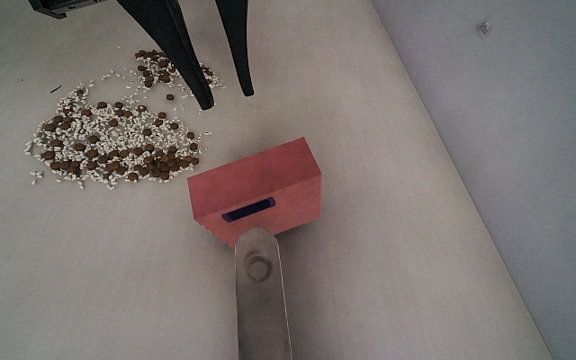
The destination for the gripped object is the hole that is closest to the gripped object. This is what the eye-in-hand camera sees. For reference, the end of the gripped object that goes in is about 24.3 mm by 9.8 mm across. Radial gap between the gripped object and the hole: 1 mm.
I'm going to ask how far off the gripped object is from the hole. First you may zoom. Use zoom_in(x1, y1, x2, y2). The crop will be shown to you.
zoom_in(150, 120, 390, 360)
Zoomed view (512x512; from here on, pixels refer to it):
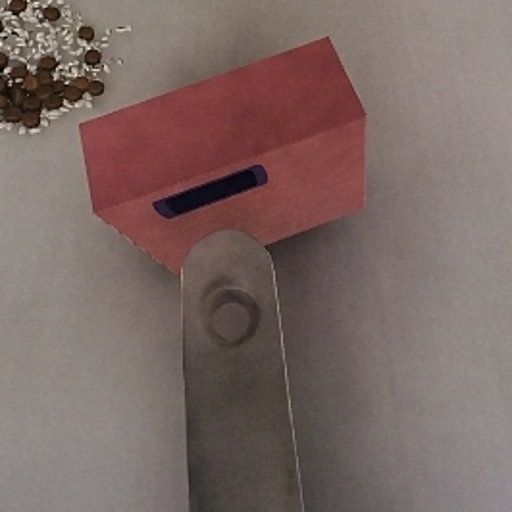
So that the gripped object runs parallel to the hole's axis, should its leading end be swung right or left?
left
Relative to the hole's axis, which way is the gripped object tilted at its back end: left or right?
left
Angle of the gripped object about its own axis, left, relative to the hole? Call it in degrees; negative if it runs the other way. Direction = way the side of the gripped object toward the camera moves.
-11
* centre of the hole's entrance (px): (212, 192)
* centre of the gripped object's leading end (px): (224, 232)
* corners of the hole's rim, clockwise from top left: (161, 201), (252, 168), (259, 184), (175, 215)
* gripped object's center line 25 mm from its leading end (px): (232, 326)
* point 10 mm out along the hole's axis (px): (221, 223)
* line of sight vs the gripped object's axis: 69°
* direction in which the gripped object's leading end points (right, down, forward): [-0.14, -0.84, 0.52]
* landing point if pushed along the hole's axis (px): (212, 192)
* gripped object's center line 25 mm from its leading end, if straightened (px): (250, 322)
